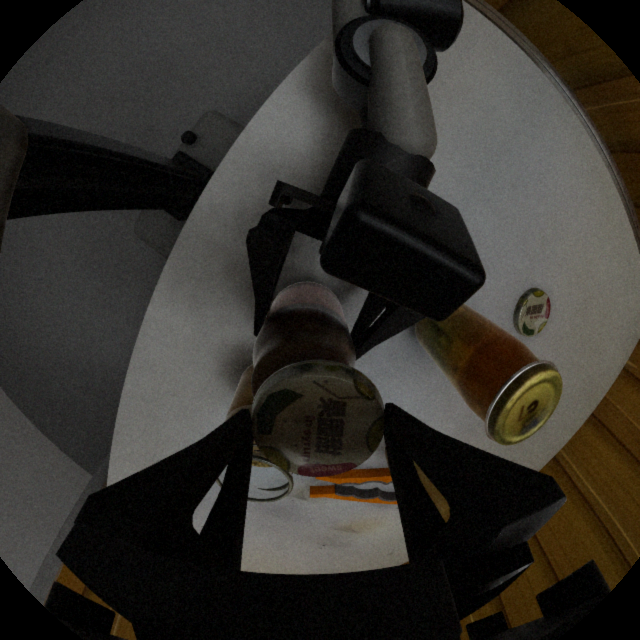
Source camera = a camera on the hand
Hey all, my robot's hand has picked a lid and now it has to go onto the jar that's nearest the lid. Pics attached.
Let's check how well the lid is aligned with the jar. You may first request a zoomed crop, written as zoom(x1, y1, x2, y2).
zoom(200, 310, 410, 520)
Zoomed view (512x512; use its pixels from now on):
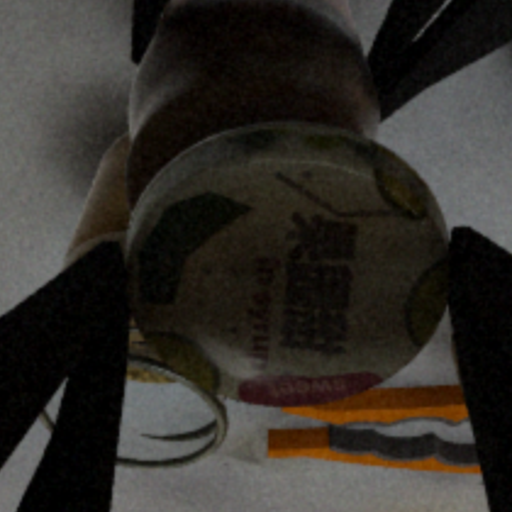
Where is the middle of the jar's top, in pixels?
(249, 206)
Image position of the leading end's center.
(287, 266)
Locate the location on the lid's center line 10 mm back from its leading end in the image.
(288, 299)
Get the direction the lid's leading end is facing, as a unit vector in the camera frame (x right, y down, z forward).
[-0.02, -0.24, 0.97]
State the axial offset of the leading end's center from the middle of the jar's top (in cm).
1.86 cm
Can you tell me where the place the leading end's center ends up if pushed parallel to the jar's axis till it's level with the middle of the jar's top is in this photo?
(285, 207)
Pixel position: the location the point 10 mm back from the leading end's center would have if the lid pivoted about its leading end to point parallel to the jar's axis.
(289, 304)
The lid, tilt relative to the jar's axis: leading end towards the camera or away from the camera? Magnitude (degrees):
away, 7°
